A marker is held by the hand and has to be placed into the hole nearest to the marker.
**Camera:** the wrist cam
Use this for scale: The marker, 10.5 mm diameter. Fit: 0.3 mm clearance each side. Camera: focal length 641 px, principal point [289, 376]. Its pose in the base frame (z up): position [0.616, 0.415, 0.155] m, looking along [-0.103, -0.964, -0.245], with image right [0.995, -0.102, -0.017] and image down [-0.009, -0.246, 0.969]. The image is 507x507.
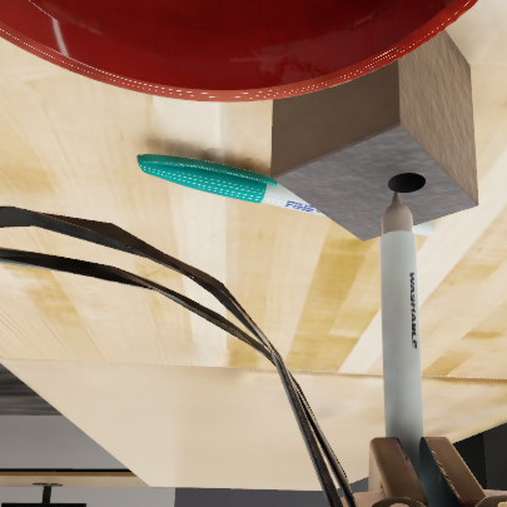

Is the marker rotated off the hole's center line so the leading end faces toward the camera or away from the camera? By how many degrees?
Toward, 1°
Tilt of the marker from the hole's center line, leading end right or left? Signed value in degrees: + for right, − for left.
0
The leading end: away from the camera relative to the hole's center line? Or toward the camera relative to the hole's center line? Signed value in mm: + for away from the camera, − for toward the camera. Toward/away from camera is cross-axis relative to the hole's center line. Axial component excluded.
-2.0
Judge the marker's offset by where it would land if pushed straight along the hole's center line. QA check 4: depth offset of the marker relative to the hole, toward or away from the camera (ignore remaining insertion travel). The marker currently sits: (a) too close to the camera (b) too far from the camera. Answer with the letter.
a
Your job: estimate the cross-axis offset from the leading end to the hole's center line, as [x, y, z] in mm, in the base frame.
[3.4, -1.8, 0.0]
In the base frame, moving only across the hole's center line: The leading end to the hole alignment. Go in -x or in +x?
+x
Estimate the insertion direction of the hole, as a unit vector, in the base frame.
[0.00, 0.00, -1.00]
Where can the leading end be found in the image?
[395, 192]
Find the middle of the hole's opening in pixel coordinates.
[406, 183]
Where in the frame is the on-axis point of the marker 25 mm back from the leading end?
[398, 272]
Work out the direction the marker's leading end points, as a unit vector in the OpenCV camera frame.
[0.01, -0.97, 0.23]
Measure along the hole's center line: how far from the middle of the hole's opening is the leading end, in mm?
4.0 mm
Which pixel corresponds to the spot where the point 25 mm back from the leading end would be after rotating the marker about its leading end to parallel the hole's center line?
[397, 271]
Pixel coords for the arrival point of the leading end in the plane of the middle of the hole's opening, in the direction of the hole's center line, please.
[395, 180]
